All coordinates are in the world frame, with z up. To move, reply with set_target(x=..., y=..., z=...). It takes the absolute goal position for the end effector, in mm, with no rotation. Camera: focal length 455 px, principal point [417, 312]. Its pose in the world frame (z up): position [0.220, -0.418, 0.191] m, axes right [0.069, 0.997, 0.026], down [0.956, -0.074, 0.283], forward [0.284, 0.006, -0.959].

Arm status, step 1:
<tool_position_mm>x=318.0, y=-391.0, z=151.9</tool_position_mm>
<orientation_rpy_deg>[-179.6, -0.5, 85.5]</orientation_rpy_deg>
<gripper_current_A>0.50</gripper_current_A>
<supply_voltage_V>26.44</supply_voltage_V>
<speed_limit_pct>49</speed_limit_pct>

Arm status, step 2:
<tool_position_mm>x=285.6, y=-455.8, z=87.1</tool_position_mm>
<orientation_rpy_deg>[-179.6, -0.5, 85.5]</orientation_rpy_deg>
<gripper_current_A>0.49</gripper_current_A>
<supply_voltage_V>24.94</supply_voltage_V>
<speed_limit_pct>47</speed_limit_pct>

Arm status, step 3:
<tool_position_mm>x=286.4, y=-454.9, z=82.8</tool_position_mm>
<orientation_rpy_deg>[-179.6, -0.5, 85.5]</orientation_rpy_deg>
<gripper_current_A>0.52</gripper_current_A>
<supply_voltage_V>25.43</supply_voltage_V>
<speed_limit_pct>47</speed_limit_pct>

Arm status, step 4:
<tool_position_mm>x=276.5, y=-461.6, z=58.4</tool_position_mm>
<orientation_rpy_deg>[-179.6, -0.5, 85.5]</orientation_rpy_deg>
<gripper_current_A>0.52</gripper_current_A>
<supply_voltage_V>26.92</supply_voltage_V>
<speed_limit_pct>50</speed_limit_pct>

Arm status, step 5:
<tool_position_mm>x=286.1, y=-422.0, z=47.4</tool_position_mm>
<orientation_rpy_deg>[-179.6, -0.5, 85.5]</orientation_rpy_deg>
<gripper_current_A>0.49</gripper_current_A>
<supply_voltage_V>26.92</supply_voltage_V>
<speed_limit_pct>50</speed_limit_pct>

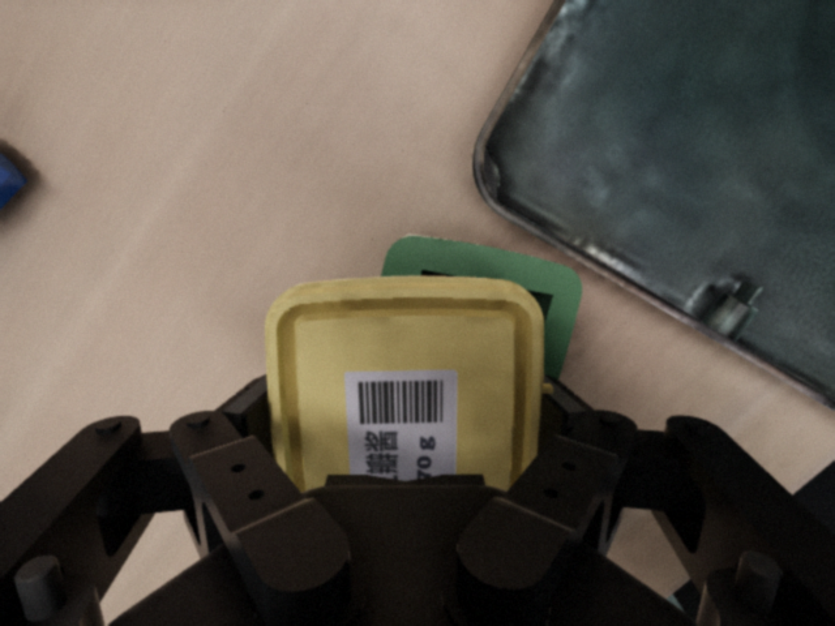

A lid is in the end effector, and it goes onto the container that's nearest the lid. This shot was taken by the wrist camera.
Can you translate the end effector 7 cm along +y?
set_target(x=286.1, y=-352.0, z=47.4)
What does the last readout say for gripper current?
0.49 A
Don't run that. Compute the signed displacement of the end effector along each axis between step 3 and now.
x=-0.3, y=32.9, z=-35.4
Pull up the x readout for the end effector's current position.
286.1
